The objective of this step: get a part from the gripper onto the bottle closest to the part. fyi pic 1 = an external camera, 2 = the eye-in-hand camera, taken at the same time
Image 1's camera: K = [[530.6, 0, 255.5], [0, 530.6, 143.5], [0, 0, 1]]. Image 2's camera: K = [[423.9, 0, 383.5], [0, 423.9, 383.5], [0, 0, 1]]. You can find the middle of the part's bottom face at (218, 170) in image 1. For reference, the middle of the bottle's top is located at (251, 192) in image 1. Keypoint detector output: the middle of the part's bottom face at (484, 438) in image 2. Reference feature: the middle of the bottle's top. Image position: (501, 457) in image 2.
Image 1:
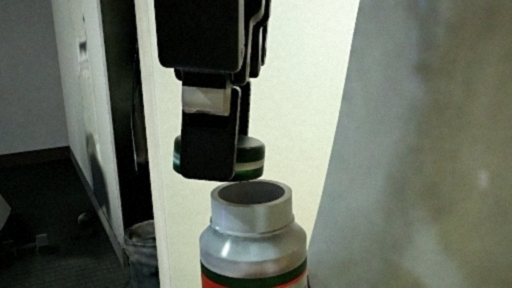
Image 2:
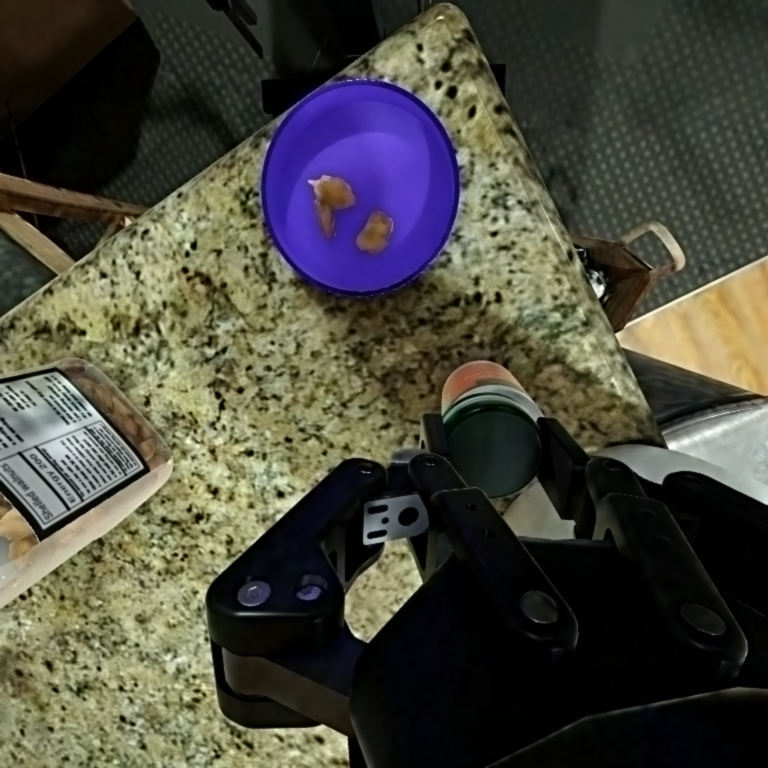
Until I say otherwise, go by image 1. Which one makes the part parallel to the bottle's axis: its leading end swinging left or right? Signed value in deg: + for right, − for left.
7

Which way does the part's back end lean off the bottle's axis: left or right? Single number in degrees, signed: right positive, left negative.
7

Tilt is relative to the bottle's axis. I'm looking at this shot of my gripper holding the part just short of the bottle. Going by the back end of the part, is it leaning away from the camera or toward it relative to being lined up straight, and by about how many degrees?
Away from the camera, 4°

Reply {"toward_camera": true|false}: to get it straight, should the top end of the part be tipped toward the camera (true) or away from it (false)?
{"toward_camera": true}

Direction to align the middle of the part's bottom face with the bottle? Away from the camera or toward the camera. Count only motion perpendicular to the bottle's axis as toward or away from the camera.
away

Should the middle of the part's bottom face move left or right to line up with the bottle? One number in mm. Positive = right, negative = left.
14.4

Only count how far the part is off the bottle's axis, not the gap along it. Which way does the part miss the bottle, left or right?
left
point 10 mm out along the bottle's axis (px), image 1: (250, 171)
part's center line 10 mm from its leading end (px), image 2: (489, 450)
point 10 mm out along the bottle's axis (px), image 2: (504, 467)
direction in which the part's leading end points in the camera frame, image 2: [0.04, -0.33, 0.94]
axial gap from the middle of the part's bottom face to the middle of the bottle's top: 13.5 mm
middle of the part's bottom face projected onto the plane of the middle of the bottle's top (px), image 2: (481, 427)
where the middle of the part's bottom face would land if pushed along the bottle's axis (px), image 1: (219, 199)

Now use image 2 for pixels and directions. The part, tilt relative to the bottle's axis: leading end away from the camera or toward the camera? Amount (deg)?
toward, 7°

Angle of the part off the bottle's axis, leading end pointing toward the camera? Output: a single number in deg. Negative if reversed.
7

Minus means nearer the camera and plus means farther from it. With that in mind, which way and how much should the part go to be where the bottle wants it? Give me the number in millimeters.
+15.6 mm
